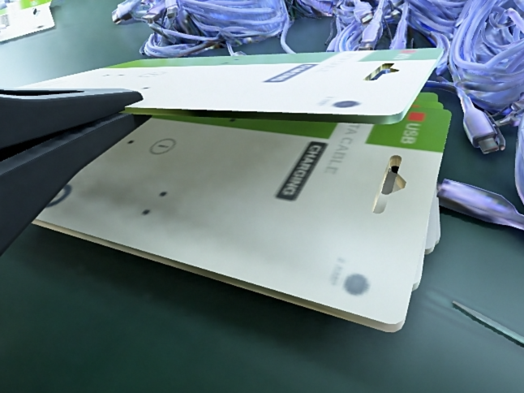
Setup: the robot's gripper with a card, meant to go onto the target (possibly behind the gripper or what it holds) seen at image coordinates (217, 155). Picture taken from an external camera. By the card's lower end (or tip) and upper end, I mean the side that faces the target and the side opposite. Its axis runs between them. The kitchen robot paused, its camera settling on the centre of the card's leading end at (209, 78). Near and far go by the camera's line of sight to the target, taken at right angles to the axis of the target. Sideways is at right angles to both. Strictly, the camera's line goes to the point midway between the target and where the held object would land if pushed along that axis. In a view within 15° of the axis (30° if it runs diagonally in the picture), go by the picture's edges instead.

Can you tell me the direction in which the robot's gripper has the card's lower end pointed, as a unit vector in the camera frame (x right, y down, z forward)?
[0.08, 0.81, 0.58]

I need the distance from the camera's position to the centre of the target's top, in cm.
14.7 cm

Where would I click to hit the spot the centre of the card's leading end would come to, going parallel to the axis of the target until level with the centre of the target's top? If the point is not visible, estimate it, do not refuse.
(223, 119)

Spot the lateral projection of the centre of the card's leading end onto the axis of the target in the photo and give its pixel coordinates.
(199, 112)

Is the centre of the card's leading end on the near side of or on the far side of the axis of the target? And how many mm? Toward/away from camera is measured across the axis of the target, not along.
27.7 mm to the far side

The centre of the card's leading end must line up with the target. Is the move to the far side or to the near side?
Near side

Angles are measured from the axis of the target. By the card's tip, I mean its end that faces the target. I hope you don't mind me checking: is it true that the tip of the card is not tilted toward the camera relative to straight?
No

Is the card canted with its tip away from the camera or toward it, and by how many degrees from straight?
Tip toward the camera, 12°

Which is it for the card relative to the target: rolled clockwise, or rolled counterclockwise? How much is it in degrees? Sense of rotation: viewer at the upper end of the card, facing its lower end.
1 deg counterclockwise

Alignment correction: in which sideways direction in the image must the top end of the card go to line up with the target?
Left

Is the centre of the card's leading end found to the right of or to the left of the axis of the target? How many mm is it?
8.3 mm right

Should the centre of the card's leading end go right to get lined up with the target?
No
